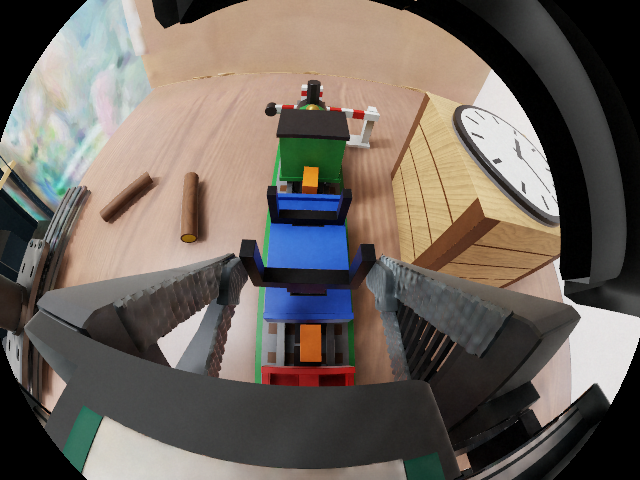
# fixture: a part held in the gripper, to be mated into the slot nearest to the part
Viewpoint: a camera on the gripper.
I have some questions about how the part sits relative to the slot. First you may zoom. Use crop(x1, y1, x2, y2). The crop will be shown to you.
crop(230, 220, 340, 330)
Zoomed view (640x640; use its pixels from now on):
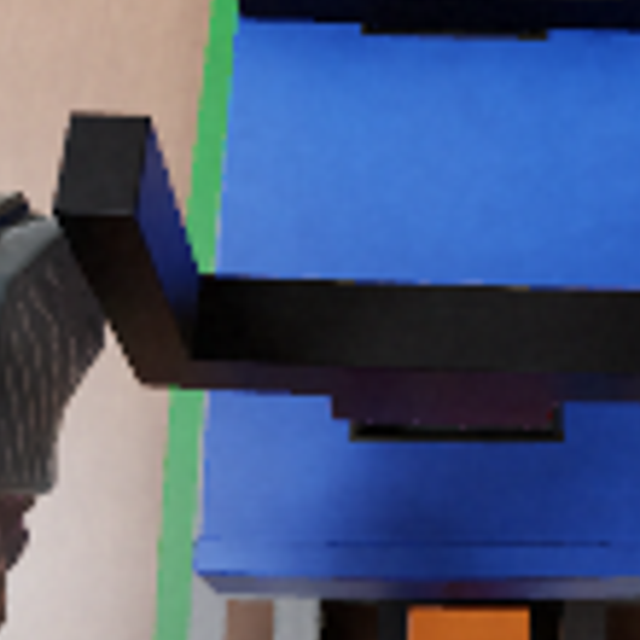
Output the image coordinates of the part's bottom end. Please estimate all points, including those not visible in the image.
(440, 393)
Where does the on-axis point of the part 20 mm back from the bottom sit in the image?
(445, 311)
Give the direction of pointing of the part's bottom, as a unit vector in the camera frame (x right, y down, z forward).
[-0.08, 0.52, 0.85]
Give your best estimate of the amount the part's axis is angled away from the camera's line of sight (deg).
20
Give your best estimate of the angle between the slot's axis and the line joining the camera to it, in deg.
16
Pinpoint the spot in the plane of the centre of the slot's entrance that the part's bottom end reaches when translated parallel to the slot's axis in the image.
(434, 447)
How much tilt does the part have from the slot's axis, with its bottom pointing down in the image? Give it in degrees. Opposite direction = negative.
4
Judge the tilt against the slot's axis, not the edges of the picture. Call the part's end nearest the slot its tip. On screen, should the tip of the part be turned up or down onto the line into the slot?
up
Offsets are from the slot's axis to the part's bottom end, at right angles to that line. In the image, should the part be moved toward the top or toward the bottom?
Top
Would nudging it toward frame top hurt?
No
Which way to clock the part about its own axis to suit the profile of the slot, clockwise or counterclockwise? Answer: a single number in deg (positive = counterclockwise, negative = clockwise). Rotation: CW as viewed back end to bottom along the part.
1
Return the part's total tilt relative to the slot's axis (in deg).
4
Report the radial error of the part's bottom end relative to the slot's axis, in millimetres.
7.0
